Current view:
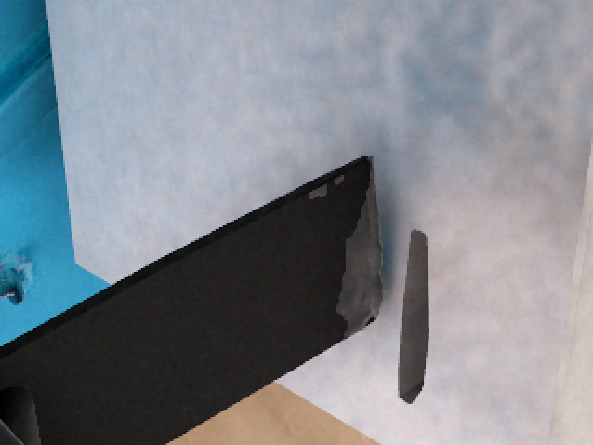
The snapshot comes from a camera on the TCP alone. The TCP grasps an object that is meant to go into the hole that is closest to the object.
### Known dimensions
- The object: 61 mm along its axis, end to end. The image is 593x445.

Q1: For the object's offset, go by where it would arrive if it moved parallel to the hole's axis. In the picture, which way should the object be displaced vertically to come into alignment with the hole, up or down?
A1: Down
